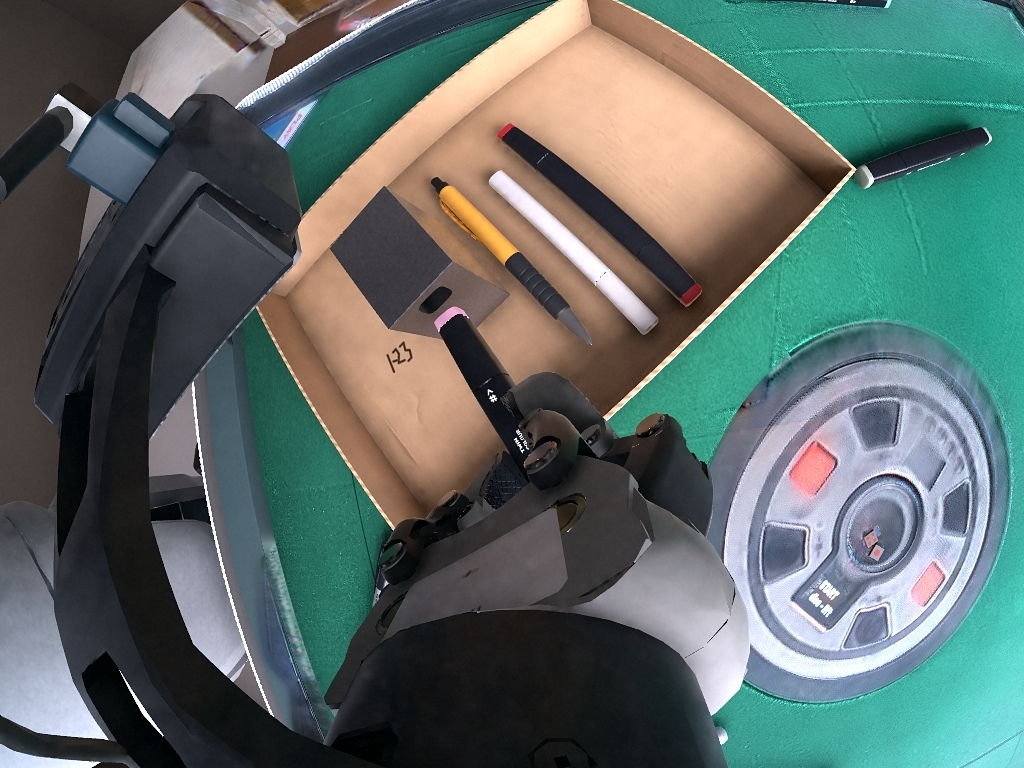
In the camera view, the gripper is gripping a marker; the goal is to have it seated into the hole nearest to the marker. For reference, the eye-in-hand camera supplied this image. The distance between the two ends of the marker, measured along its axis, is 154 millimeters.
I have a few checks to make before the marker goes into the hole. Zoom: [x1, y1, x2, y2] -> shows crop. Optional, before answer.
[370, 250, 560, 440]
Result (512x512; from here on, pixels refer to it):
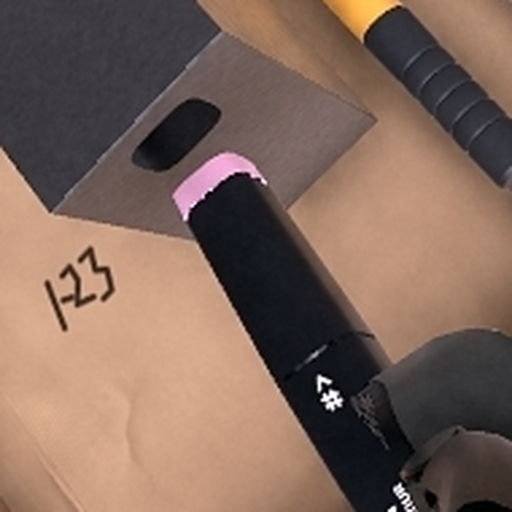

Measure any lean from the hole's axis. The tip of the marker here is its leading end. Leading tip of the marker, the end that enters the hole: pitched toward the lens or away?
Away

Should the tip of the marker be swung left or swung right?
It should be swung left.

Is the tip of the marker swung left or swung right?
It's swung right.

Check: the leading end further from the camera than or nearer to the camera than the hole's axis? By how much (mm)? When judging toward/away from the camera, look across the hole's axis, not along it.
3.5 mm nearer

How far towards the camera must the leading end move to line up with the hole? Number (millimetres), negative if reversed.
-3.5

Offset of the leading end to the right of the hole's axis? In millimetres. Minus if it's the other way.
0.0

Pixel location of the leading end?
[211, 177]

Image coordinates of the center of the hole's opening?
[177, 136]

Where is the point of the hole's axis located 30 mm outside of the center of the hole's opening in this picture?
[286, 267]

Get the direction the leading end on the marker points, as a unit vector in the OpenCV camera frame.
[-0.52, -0.81, 0.27]

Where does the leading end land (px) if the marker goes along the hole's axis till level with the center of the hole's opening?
[171, 128]

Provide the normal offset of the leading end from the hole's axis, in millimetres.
3.5
